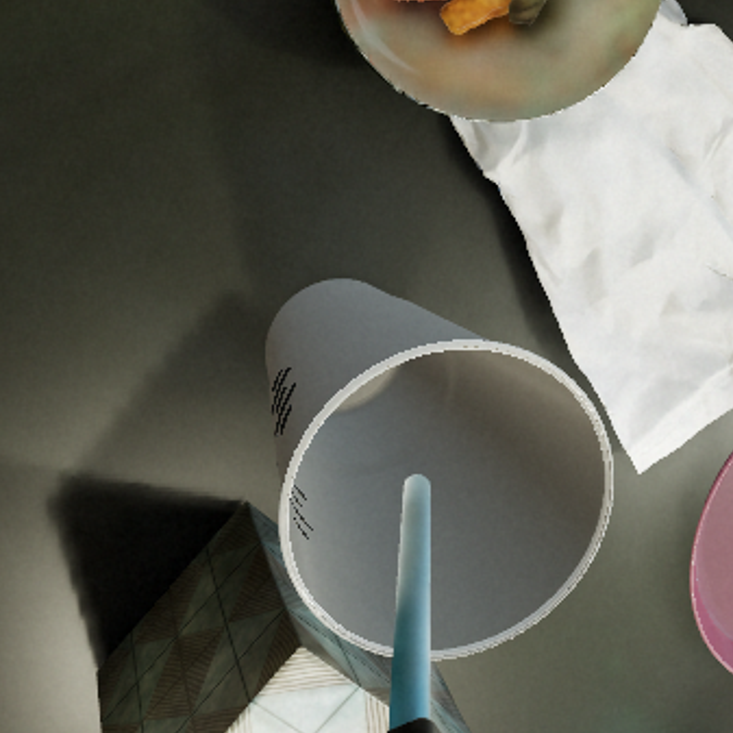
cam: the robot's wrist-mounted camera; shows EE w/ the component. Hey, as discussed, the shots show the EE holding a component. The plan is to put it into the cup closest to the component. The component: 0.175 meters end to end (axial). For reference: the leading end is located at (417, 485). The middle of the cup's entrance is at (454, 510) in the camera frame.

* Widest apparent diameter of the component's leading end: 26 px
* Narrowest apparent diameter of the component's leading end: 25 px
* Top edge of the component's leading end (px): (416, 473)
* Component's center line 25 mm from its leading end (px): (415, 518)
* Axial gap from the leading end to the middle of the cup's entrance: 3.4 mm
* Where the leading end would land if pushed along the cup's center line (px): (414, 480)
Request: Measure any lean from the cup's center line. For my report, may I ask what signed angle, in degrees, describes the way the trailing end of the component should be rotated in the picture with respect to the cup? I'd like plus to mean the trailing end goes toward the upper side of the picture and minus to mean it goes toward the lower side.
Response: -4°
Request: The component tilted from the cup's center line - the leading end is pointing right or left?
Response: Right
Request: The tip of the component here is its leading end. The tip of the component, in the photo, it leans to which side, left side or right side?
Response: right
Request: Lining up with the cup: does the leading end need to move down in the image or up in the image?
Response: Down
